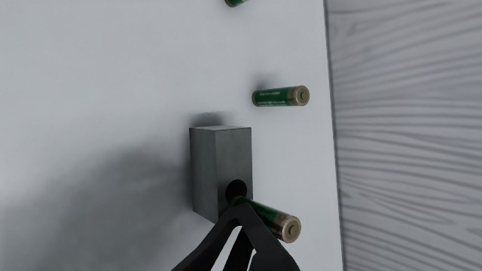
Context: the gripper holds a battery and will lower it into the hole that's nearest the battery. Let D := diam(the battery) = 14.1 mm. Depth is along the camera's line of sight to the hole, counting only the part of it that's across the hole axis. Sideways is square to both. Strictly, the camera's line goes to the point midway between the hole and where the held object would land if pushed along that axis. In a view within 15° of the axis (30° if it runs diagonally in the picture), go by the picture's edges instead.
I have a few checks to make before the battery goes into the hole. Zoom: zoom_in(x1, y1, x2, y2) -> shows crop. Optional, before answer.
zoom_in(220, 160, 330, 270)
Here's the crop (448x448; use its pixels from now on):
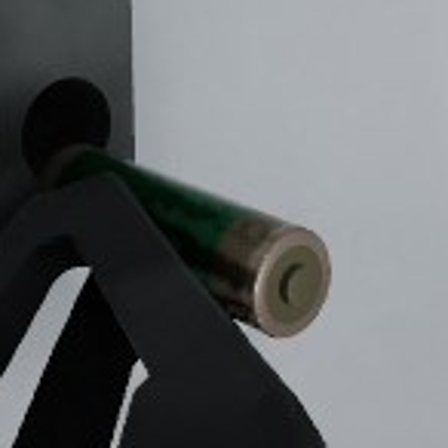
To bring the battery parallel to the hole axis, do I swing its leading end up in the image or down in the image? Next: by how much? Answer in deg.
0°
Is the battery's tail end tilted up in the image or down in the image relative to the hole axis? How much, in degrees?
0°
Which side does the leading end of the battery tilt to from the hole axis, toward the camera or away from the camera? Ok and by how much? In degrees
0°
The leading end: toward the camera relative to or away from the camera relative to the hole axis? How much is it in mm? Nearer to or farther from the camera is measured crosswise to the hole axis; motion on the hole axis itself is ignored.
away, 4.1 mm
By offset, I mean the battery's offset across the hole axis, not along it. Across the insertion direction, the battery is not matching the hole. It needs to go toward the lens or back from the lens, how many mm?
Toward the lens, 4.1 mm.
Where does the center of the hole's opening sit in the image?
[67, 131]
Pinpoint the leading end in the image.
[71, 186]
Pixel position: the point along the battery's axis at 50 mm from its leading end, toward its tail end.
[300, 286]
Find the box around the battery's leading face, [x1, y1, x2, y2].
[33, 142, 106, 230]
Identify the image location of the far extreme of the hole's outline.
[105, 147]
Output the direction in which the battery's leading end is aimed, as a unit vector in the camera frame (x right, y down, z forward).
[-0.58, -0.06, 0.81]
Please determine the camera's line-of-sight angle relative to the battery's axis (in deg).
39°
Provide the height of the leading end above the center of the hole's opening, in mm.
0.9 mm
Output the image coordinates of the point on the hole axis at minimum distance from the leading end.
[70, 132]
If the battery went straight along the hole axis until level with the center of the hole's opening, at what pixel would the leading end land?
[67, 184]
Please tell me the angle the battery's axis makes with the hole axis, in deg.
0°
